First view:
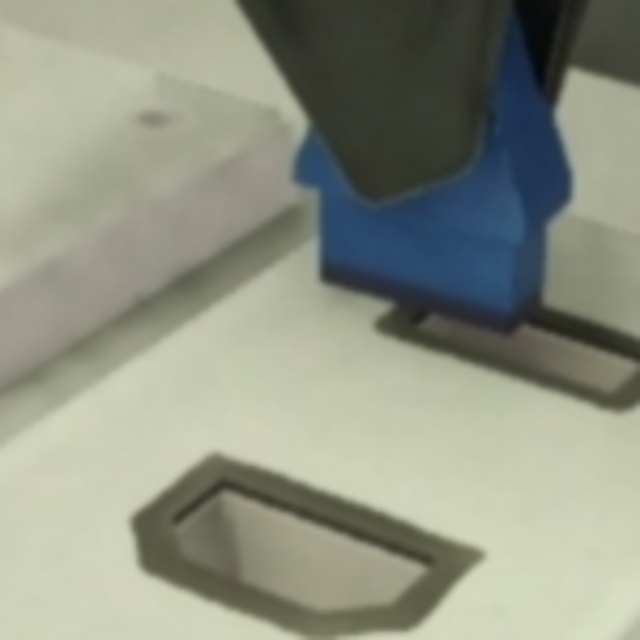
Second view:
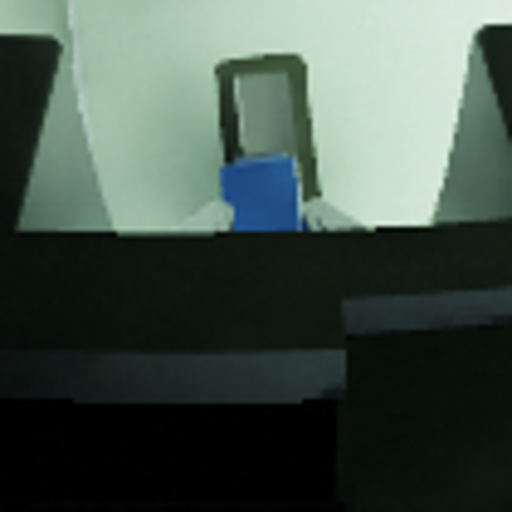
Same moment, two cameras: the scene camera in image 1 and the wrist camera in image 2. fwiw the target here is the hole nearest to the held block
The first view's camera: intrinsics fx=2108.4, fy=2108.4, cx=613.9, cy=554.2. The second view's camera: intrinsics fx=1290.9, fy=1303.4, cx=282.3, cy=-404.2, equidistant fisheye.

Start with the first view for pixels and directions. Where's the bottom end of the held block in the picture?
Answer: (430, 293)
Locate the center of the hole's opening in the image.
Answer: (529, 340)
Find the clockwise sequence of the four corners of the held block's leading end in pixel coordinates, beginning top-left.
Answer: (318, 281), (356, 252), (543, 304), (509, 336)
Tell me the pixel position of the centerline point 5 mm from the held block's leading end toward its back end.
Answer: (432, 241)
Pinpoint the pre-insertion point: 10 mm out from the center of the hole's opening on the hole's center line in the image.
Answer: (538, 234)
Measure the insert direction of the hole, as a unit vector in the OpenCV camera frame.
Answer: [-0.10, 0.82, 0.57]
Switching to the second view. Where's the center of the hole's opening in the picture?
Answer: (268, 143)
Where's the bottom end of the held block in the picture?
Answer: (269, 216)
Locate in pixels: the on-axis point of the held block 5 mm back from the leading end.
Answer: (269, 227)
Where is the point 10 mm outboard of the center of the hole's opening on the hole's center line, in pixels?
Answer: (267, 160)
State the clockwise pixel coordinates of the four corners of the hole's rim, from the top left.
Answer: (233, 76), (288, 71), (303, 208), (248, 213)
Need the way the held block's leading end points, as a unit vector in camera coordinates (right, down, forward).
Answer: [-0.01, 0.17, 0.99]
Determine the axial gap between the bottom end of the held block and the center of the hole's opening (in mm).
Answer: 0.8 mm
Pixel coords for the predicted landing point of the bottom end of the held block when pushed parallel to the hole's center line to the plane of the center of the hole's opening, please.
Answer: (269, 214)
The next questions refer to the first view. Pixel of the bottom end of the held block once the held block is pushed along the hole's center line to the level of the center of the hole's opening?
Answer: (430, 301)
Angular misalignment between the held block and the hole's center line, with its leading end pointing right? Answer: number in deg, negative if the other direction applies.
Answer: +1
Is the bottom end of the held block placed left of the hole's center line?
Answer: yes
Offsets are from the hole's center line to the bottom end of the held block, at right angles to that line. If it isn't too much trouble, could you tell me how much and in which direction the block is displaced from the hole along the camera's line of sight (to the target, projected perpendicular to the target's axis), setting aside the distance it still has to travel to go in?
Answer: 5.5 mm away from the camera
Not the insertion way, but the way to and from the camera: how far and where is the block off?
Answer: 5.5 mm too far from the camera
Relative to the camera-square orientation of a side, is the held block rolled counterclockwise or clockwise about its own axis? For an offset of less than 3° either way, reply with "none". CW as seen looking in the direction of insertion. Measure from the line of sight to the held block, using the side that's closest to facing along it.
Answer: clockwise
